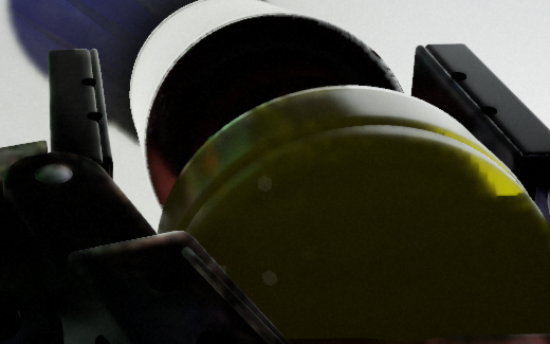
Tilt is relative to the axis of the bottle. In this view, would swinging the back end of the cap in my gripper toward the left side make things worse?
No

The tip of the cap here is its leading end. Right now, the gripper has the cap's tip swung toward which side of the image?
Left

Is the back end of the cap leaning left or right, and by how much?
Right, 3°

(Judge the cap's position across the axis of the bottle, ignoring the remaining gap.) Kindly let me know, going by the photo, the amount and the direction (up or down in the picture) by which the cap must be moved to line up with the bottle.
Down, 3 mm

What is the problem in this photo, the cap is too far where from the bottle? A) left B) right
A

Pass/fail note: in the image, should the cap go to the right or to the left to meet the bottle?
To the right

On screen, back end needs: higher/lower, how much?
Higher, 16°

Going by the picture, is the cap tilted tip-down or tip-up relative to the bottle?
tip-up
